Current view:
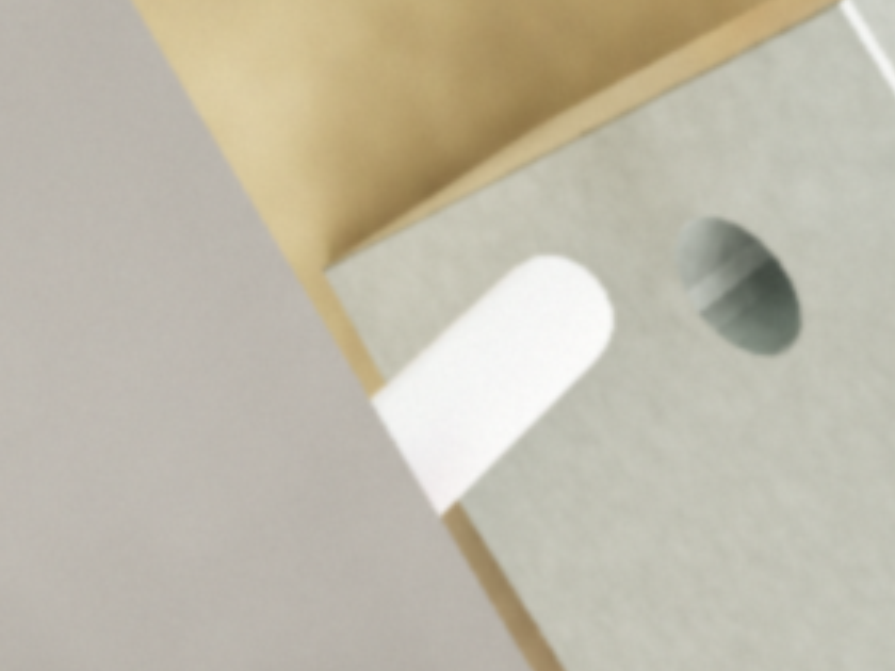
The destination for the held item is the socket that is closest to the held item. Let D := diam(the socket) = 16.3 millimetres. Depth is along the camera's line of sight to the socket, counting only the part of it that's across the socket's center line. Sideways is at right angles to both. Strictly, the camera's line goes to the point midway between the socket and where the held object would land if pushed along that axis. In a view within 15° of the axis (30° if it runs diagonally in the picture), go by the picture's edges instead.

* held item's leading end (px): (567,301)
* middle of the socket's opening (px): (736,286)
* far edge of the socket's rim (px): (698,313)
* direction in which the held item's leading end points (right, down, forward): [0.59, -0.42, 0.69]
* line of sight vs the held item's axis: 43°
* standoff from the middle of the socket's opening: 16.8 mm
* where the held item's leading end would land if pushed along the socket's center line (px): (678,220)

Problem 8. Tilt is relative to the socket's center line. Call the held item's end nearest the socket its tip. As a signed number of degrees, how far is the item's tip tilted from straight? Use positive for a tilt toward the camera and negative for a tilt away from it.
-14°

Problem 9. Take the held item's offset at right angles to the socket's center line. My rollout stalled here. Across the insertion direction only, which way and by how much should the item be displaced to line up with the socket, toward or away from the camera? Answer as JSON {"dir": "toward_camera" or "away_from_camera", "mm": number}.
{"dir": "toward_camera", "mm": 1.0}

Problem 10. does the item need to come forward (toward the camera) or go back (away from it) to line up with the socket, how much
forward, 1.0 mm
